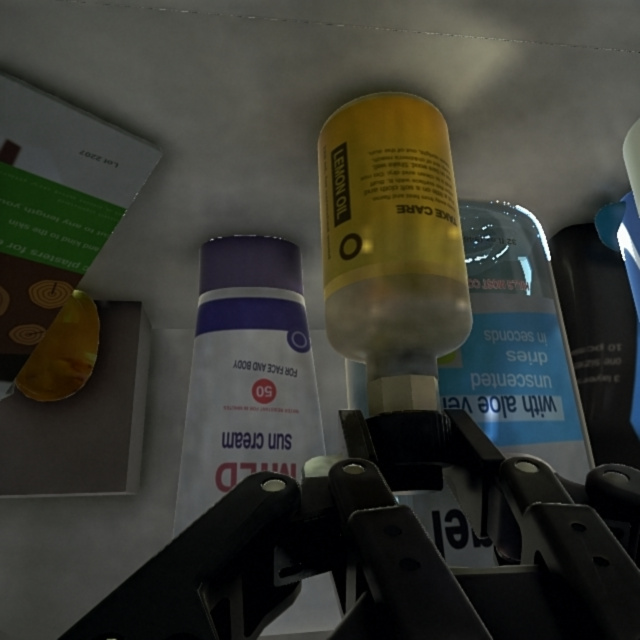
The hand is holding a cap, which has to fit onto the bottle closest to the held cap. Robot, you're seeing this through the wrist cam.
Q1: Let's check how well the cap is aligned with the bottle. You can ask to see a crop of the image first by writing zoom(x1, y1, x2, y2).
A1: zoom(330, 360, 480, 510)
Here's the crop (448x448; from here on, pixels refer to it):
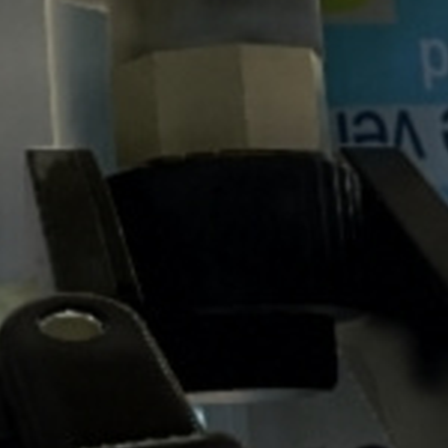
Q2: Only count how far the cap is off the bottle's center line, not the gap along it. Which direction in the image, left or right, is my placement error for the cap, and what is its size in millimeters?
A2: Left, 0.7 mm
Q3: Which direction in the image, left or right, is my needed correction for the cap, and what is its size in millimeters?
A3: Right, 0.7 mm
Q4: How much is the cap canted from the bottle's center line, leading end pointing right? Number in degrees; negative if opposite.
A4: 0
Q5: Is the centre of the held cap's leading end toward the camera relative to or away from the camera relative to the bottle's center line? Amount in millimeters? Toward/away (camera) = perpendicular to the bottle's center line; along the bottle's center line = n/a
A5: 0.2 mm toward
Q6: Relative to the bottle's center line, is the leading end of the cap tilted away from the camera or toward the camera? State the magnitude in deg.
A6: 3° away
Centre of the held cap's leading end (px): (220, 183)
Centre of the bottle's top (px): (225, 166)
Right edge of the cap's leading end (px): (357, 174)
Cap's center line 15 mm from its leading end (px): (234, 336)
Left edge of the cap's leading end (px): (85, 192)
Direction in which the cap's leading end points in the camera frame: [-0.03, -0.92, 0.38]
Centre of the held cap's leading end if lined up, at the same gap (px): (227, 183)
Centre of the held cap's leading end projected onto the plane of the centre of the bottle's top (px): (218, 166)
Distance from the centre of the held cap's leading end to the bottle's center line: 0.7 mm
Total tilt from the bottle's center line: 3°
